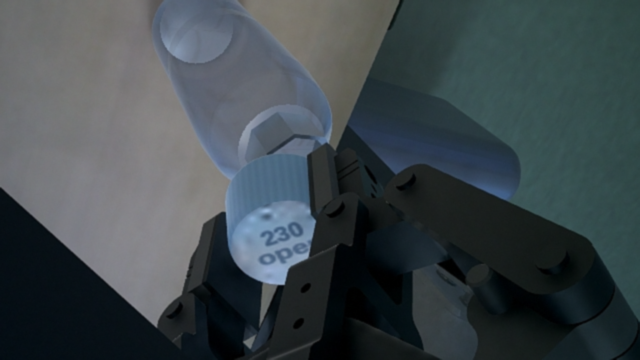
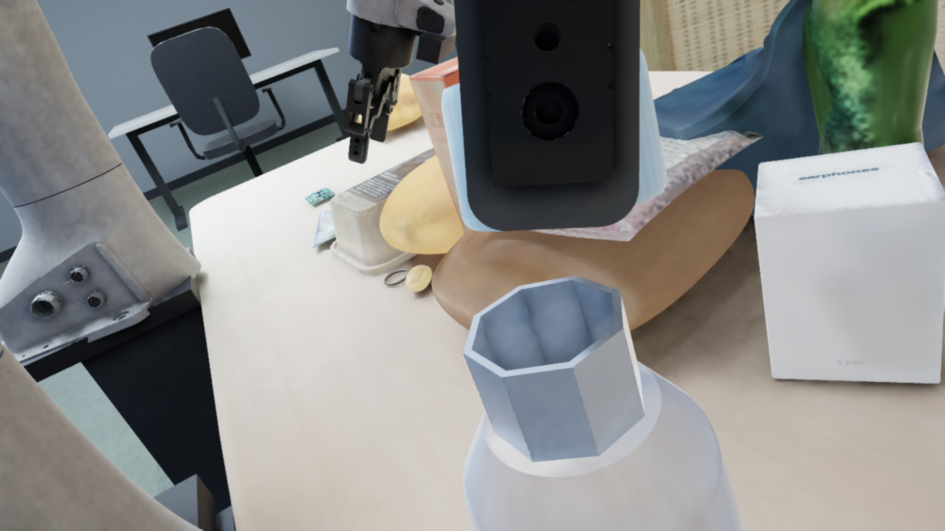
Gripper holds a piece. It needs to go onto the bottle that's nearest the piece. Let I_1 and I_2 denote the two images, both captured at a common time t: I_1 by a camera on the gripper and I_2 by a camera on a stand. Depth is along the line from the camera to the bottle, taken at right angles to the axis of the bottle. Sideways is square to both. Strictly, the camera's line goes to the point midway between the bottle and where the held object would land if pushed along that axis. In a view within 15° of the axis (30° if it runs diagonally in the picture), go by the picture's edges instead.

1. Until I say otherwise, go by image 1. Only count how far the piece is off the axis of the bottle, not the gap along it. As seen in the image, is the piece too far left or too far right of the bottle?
Too far left
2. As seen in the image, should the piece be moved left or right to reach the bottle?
Right
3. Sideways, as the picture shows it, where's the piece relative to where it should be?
Too far left
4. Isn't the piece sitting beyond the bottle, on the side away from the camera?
No
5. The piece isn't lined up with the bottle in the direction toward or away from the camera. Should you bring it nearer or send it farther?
Farther
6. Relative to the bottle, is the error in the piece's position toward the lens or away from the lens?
Toward the lens
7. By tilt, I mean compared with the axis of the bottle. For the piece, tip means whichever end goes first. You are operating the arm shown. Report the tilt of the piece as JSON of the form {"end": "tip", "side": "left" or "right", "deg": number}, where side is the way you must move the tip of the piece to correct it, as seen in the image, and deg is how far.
{"end": "tip", "side": "left", "deg": 15}
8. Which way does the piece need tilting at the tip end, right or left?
Left
